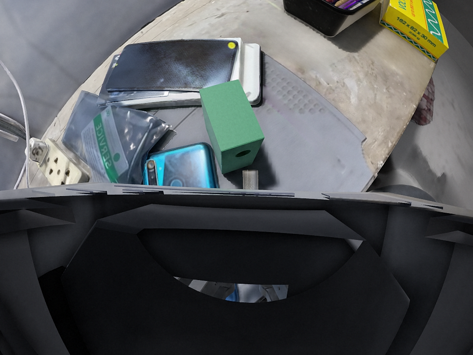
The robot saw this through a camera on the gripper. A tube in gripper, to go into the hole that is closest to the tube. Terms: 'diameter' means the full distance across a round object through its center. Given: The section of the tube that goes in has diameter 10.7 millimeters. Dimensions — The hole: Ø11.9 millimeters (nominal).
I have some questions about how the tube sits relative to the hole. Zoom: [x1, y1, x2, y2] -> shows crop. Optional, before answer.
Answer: [200, 110, 300, 210]
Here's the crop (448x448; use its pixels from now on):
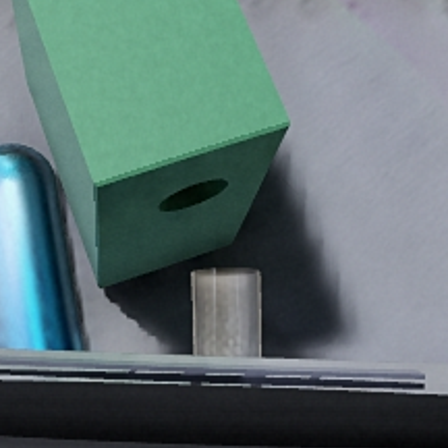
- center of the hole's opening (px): [193, 195]
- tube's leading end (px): [225, 271]
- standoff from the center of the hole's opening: 13.4 mm
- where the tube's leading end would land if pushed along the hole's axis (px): [196, 195]

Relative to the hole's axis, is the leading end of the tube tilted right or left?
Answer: right

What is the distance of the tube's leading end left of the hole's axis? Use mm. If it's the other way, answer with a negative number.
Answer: -0.5

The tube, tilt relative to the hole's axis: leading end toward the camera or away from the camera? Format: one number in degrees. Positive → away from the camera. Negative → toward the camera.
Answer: -3.3

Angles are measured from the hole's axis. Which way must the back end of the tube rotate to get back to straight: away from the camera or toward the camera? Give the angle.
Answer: Toward the camera, 3.3°
